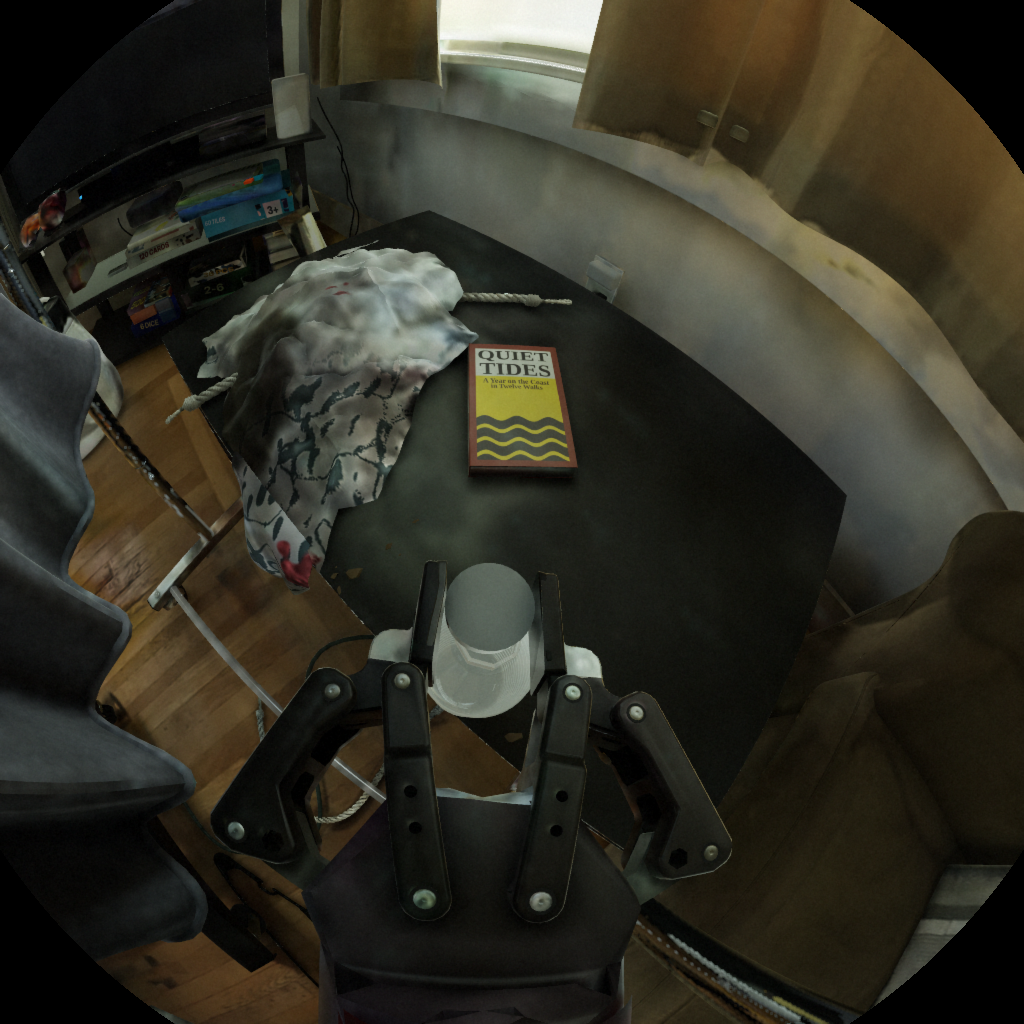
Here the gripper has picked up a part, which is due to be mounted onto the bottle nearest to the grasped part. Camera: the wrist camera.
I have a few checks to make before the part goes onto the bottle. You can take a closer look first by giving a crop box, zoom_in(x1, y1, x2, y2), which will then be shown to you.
zoom_in(400, 520, 580, 700)
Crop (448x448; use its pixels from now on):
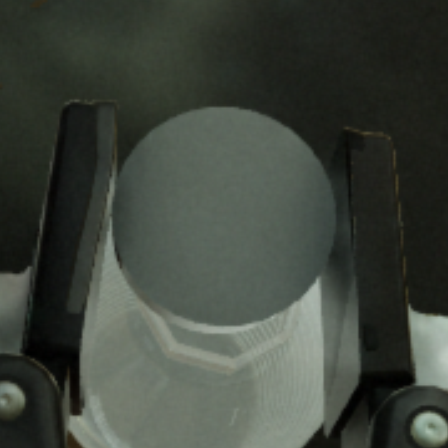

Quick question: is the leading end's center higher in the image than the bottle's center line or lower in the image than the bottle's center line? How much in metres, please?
higher, 0.007 m

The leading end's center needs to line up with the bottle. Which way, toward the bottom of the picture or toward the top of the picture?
down

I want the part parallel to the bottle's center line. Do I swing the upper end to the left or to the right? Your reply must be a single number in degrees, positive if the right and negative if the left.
0

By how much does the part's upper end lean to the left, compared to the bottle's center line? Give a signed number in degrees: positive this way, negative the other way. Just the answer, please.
0

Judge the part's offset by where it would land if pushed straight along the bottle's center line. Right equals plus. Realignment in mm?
1 mm

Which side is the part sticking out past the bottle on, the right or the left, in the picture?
left

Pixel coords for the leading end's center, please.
[216, 230]

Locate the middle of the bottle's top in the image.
[223, 284]

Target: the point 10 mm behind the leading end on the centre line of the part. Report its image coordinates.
[223, 217]

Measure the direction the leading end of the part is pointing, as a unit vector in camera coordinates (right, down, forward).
[-0.14, 0.40, 0.91]

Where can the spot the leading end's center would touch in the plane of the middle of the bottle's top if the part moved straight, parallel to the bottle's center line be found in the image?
[214, 236]
